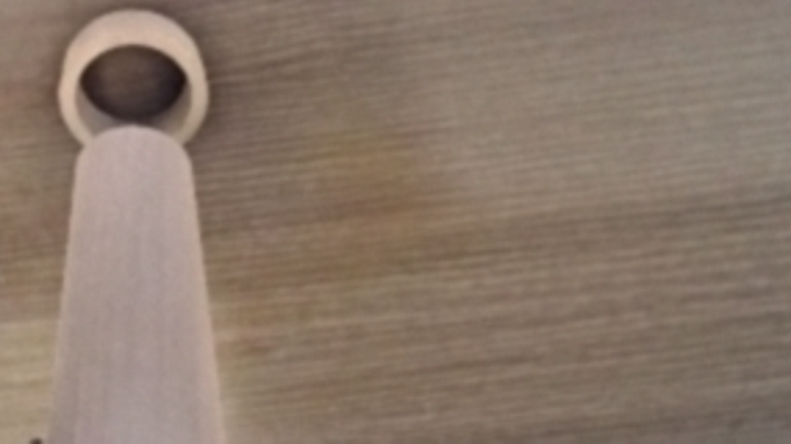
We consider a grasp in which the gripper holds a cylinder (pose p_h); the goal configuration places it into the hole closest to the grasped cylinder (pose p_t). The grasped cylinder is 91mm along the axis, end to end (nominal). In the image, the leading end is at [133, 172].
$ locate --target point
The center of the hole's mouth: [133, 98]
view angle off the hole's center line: 29 deg
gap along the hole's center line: 14.7 mm
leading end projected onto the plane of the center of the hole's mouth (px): [133, 140]
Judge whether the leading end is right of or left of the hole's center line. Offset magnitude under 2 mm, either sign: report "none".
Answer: none
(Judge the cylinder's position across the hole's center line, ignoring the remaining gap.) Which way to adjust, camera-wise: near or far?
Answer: Near.
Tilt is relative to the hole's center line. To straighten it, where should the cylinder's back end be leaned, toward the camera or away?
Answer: It should be leaned toward the camera.
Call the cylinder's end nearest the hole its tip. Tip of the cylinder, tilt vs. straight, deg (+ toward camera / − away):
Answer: 8°
